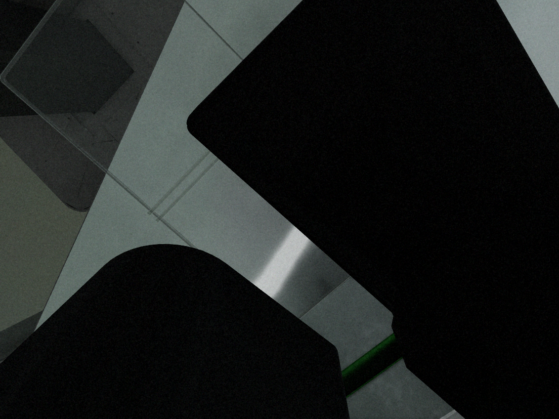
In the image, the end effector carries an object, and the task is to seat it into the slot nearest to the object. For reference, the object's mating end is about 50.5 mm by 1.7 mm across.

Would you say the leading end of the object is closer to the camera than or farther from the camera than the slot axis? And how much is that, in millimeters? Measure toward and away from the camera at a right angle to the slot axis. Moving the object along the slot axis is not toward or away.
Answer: 7 mm closer
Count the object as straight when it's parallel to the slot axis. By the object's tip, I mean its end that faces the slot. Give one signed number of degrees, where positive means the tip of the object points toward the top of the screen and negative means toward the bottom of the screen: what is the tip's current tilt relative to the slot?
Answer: -11
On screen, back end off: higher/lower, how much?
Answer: Higher, 11°
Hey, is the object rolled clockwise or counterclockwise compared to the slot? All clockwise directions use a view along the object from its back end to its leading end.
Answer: Counterclockwise
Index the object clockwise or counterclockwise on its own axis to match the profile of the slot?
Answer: Clockwise
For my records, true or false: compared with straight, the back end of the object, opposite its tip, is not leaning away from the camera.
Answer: False
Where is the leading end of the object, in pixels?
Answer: [344, 281]
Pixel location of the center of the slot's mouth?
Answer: [333, 391]
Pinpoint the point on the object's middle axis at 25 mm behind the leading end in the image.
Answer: [285, 226]
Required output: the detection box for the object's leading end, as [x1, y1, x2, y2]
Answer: [286, 228, 406, 330]
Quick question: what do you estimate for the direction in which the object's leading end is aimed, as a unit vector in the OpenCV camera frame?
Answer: [0.70, 0.69, 0.18]
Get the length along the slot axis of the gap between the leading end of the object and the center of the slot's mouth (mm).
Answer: 22
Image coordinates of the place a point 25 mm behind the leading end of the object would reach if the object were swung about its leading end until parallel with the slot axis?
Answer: [285, 241]
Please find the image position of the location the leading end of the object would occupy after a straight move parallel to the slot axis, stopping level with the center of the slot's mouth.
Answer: [386, 310]
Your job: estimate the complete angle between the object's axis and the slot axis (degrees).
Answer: 19
